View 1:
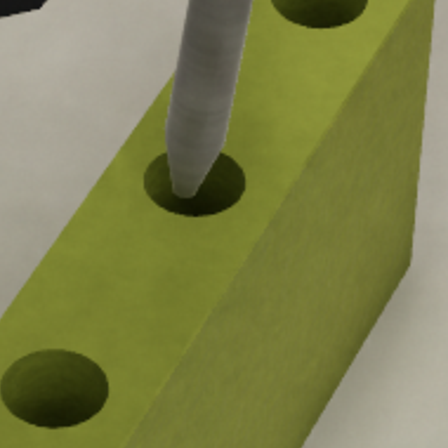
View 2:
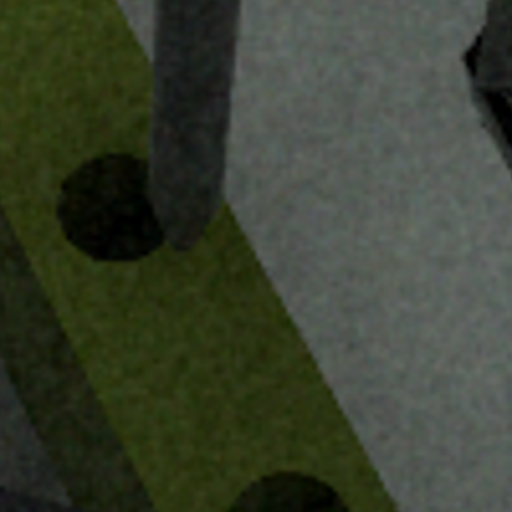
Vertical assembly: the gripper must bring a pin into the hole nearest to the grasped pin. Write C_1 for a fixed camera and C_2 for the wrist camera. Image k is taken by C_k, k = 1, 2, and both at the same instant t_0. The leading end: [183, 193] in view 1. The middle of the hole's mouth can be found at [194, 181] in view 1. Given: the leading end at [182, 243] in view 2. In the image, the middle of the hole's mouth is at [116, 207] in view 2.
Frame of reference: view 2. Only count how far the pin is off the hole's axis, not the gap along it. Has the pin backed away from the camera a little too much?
No
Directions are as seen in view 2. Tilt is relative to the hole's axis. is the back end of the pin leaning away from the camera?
yes
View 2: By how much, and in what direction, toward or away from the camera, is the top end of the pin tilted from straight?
9° away from the camera
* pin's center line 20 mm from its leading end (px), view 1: [215, 27]
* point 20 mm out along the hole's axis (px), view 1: [200, 29]
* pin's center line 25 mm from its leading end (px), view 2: [195, 46]
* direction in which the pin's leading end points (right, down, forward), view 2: [-0.09, 0.62, 0.78]
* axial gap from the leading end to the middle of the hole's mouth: 6 mm
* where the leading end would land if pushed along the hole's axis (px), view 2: [179, 272]
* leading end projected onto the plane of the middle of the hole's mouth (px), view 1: [182, 235]
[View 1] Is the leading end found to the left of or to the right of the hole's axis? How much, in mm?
left, 1 mm
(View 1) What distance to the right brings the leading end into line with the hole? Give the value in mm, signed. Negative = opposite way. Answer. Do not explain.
1
